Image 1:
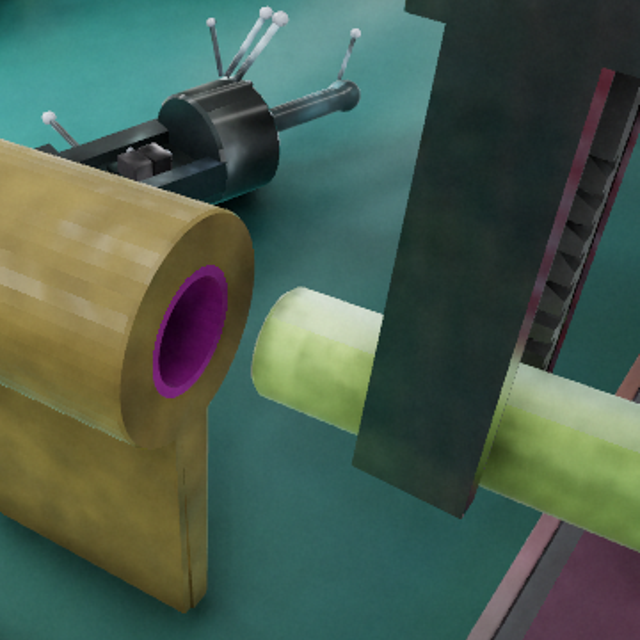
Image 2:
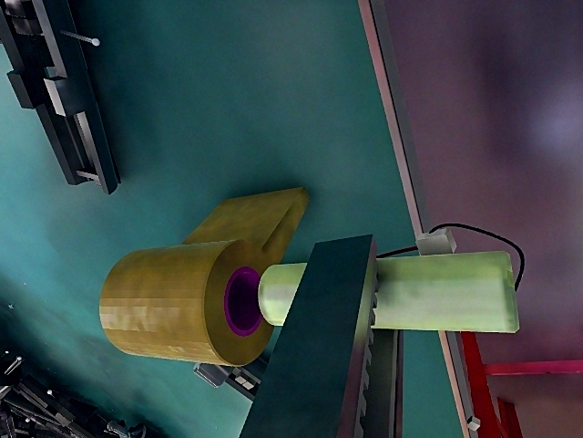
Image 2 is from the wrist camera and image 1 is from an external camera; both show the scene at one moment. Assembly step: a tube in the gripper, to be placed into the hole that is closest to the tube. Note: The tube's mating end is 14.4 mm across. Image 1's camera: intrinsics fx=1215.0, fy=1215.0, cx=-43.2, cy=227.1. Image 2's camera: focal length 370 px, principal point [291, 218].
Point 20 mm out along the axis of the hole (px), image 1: [336, 388]
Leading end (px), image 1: [275, 338]
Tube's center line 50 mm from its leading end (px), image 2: [503, 290]
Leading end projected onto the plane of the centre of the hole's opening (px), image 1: [204, 312]
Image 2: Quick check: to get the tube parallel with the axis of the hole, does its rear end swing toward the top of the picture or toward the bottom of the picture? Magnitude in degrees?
Down, 1°
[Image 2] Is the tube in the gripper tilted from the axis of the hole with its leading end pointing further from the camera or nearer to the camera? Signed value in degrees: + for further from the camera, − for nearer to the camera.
0
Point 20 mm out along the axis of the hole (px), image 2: [313, 301]
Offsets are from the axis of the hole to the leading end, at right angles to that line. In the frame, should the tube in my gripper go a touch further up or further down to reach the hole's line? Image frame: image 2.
down
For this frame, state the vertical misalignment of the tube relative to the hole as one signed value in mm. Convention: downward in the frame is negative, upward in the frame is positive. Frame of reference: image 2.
+2 mm
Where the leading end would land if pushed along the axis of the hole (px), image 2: [239, 294]
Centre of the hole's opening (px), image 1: [191, 332]
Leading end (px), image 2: [271, 294]
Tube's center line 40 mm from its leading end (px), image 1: [619, 470]
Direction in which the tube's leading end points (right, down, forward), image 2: [-0.87, 0.11, 0.48]
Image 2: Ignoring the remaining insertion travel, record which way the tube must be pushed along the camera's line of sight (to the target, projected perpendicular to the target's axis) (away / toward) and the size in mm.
Away, 3 mm
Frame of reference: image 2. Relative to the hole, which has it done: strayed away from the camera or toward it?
toward
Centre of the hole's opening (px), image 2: [246, 300]
